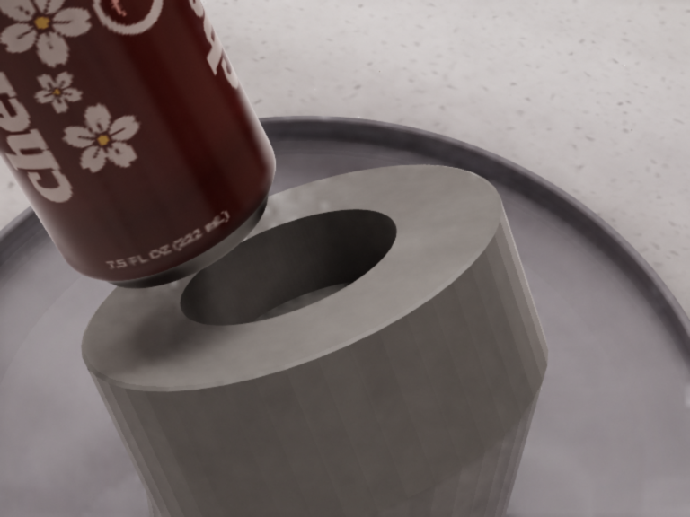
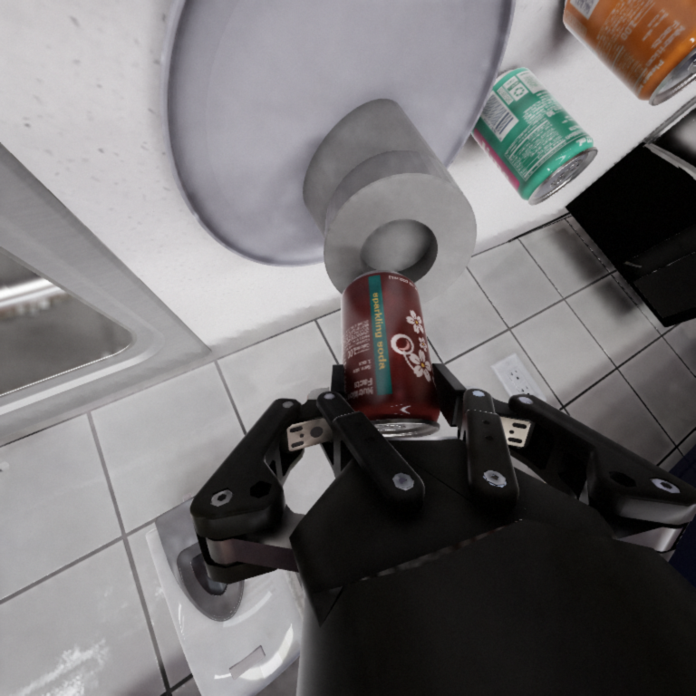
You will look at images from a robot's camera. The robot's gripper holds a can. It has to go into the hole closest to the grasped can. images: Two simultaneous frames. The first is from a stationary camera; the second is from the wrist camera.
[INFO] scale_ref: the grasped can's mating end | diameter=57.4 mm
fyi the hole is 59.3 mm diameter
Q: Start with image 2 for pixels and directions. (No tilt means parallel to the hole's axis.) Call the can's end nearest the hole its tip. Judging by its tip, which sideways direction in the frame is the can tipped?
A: Right
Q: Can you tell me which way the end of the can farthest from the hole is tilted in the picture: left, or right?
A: Left
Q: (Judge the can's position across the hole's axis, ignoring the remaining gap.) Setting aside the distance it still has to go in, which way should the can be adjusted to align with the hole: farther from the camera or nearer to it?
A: Nearer
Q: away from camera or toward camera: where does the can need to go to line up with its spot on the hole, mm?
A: toward camera, 10 mm
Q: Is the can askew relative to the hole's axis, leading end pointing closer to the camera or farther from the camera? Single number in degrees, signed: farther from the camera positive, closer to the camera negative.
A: -10
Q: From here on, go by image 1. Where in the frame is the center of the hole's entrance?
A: (287, 264)
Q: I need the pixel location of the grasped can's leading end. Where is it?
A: (183, 228)
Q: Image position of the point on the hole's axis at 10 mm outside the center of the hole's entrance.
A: (274, 230)
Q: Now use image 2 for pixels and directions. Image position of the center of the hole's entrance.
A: (398, 257)
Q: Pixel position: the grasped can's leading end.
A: (378, 291)
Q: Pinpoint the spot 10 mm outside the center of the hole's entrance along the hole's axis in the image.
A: (399, 265)
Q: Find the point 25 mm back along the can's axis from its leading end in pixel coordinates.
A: (380, 318)
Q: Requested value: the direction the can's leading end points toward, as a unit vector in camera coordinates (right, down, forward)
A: [-0.02, -0.89, 0.46]
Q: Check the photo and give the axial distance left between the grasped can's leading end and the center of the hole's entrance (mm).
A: 21
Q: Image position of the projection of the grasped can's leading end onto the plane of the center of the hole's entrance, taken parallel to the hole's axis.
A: (376, 273)
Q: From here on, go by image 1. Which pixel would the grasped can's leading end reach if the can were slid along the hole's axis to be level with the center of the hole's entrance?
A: (214, 302)
